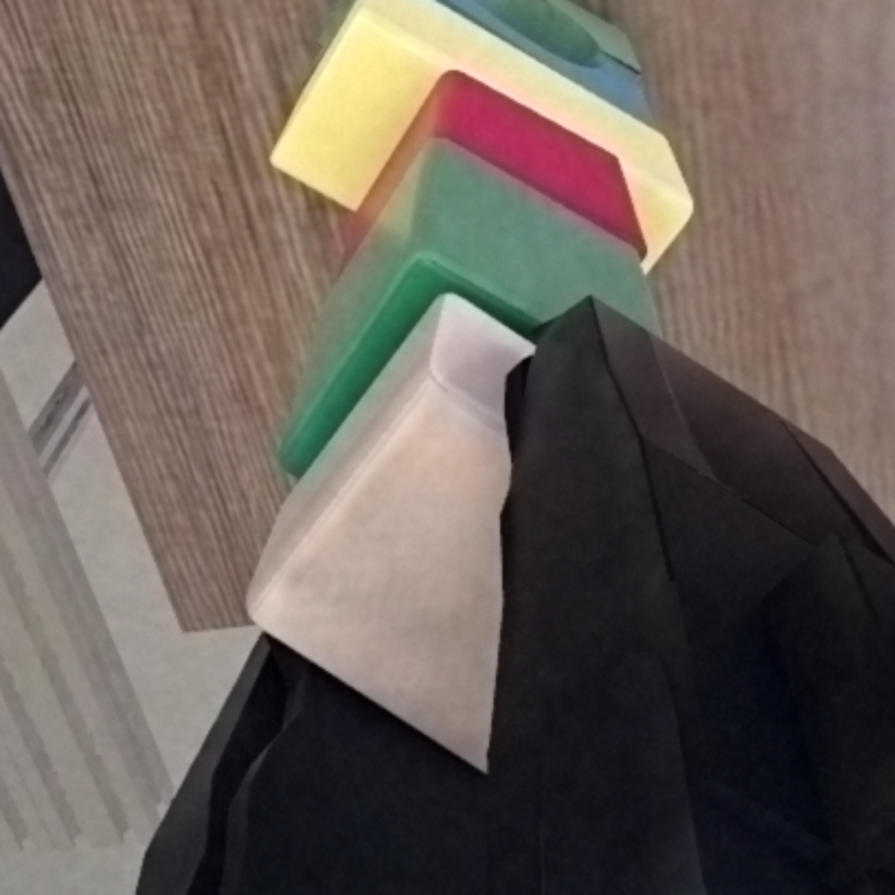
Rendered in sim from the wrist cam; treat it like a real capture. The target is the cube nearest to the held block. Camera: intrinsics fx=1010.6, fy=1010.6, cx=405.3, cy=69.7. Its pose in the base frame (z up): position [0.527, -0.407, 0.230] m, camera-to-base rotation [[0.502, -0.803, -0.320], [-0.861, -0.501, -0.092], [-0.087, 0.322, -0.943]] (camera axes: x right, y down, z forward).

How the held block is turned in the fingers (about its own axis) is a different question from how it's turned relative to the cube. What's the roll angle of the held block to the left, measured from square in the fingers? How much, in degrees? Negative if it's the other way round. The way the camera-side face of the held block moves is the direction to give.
1
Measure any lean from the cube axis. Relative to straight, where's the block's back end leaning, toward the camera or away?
It's leaning toward the camera.
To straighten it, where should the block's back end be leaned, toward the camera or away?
It should be leaned away from the camera.
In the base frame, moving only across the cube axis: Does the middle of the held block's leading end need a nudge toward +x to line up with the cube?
yes
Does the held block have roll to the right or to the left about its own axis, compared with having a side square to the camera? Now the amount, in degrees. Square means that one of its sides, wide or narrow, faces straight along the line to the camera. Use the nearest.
29° right
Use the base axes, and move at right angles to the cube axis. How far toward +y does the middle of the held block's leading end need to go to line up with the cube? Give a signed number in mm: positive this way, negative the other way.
3
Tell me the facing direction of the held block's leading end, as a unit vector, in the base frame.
[-0.02, -0.09, -1.00]
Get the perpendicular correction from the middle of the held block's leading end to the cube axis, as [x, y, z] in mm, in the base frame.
[1.1, 3.3, 0.0]
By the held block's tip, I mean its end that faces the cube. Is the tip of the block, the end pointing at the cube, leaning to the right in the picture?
Yes
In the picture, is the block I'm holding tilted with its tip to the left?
No
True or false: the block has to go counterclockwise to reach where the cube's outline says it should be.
True.
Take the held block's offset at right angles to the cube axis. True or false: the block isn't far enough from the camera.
False
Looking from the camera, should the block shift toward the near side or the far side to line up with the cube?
Near side
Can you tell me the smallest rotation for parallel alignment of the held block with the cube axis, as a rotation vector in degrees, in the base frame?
[5, -1, 0]
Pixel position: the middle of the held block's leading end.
(496, 483)
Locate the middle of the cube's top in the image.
(472, 437)
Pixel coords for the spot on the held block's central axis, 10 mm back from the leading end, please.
(488, 561)
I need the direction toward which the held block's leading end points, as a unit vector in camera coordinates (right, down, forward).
[0.15, -0.26, 0.95]
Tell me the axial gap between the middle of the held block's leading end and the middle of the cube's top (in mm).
3
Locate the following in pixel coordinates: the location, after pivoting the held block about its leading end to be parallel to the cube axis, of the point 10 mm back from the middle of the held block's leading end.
(495, 567)
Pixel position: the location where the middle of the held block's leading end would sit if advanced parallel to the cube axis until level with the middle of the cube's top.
(496, 461)
